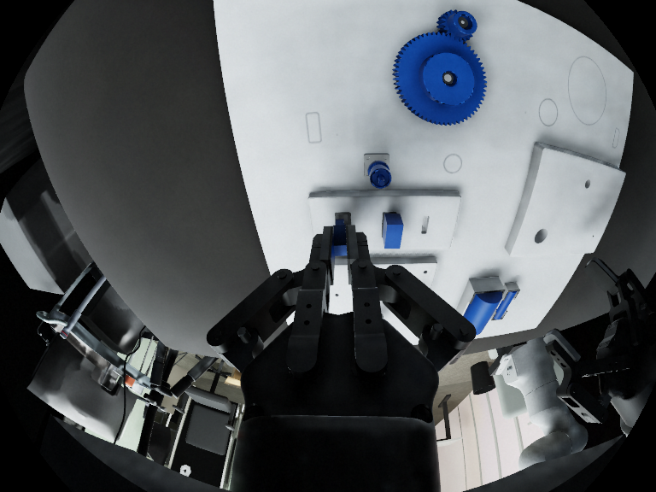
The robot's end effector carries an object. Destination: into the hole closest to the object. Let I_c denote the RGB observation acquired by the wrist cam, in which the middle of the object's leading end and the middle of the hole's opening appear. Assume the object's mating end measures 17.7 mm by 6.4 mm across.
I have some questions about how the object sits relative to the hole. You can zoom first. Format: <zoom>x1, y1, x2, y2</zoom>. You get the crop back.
<zoom>290, 190, 390, 290</zoom>
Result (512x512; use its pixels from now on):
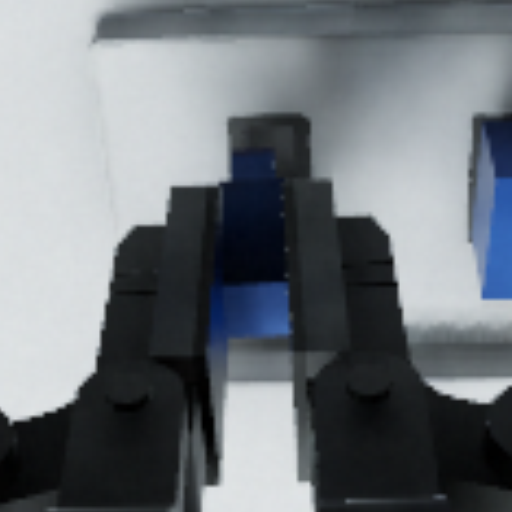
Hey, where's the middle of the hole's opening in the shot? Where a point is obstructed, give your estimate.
(271, 182)
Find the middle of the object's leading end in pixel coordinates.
(256, 197)
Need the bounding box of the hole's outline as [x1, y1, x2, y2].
[243, 126, 297, 235]
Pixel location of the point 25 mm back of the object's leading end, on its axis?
(256, 306)
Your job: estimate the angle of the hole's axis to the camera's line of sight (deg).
33°
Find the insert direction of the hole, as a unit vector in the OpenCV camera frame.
[0.08, -0.61, 0.79]
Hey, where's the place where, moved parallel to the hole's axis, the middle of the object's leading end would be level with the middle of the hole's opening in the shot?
(256, 191)
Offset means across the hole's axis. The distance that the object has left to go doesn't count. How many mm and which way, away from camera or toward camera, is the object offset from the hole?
1.8 mm away from the camera.
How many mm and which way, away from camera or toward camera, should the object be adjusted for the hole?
1.8 mm toward the camera.
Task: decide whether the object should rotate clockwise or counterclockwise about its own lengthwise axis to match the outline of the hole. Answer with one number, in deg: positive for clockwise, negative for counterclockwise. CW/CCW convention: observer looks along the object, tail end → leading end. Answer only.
0
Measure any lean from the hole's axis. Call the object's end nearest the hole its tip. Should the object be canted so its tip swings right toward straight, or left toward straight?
Right
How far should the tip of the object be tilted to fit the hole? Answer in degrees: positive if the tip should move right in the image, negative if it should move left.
+3°
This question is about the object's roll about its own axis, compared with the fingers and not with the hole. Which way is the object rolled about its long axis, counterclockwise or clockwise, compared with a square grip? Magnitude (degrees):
0°
